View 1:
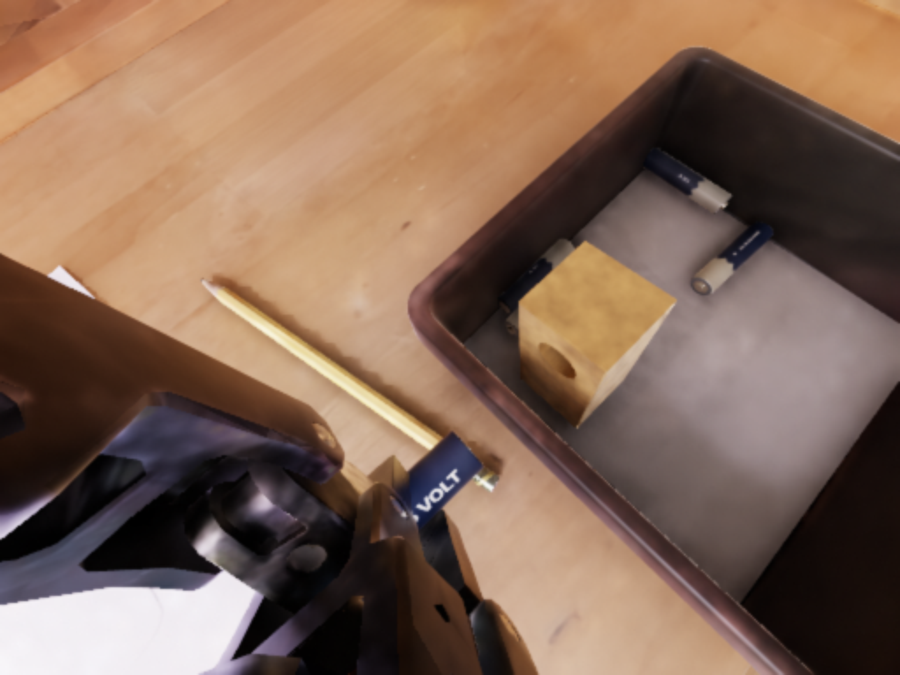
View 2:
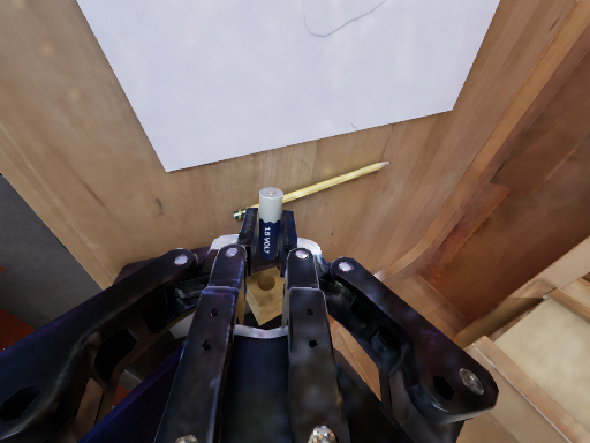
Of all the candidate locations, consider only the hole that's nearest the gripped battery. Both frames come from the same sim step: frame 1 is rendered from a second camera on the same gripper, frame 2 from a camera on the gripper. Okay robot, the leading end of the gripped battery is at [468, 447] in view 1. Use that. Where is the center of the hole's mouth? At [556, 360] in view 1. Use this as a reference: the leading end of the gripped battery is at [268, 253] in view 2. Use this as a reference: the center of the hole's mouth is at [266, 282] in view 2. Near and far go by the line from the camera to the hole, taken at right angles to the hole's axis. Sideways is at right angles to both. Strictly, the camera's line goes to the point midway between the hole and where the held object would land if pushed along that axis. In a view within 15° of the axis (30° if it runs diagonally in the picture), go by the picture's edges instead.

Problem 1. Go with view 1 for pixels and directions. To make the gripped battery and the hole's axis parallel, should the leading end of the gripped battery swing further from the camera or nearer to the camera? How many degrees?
2° further
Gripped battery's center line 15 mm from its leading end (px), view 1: [429, 484]
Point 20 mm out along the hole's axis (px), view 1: [511, 404]
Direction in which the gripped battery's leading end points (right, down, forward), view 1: [0.74, -0.66, 0.14]
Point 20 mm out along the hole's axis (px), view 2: [267, 267]
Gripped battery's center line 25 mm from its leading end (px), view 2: [269, 225]
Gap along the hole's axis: 38.2 mm
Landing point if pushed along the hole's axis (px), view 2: [266, 284]
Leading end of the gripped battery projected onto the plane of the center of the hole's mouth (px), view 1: [558, 359]
